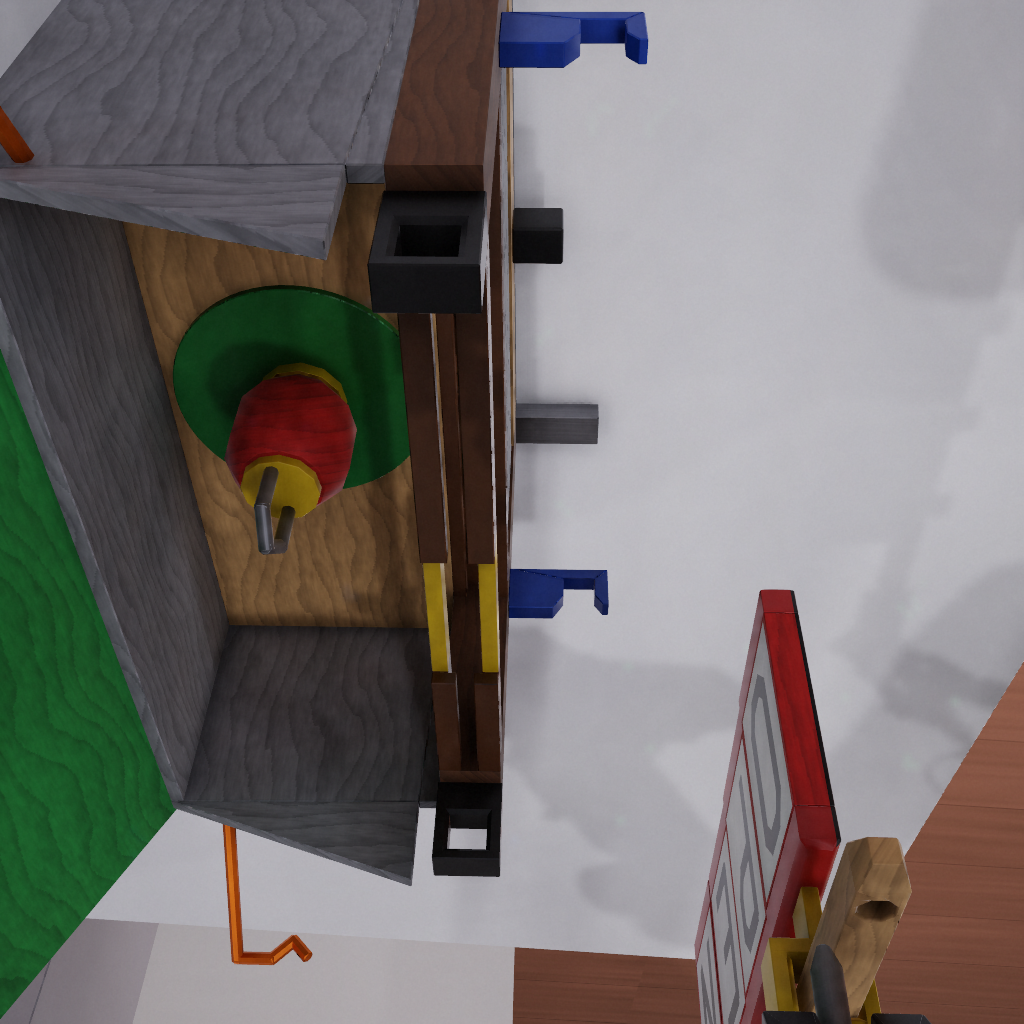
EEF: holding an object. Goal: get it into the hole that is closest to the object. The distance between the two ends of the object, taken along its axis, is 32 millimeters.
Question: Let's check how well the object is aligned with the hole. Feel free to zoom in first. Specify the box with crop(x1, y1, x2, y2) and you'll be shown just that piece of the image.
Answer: crop(730, 814, 940, 1024)
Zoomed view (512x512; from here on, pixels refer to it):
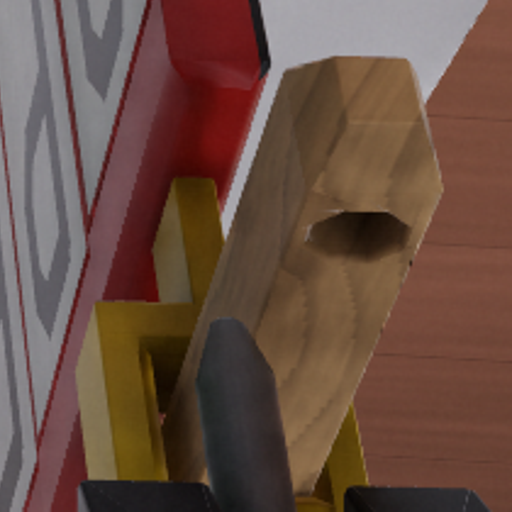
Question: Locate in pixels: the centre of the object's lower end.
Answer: (225, 320)
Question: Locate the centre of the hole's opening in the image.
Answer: (357, 236)
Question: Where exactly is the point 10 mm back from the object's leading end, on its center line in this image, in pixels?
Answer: (248, 469)
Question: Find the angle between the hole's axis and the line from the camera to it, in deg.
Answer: 63
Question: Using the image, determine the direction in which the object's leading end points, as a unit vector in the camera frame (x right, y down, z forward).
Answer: [0.02, -0.74, 0.67]
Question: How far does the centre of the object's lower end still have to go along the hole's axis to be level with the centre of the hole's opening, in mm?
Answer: 1.6 mm
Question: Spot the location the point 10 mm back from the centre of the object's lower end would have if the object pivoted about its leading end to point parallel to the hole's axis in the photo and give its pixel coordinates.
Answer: (249, 465)
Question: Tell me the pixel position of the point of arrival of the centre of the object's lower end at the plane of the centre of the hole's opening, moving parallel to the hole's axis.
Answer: (221, 298)
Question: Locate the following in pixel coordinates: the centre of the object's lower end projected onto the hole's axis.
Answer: (361, 258)
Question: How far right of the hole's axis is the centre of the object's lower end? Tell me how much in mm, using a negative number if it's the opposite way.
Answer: -9.6
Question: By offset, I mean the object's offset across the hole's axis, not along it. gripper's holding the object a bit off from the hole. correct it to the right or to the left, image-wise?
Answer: to the right
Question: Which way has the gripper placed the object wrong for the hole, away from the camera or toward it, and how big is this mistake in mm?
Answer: Away from the camera, 6.9 mm.
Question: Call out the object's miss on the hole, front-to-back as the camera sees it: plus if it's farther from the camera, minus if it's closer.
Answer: +6.9 mm
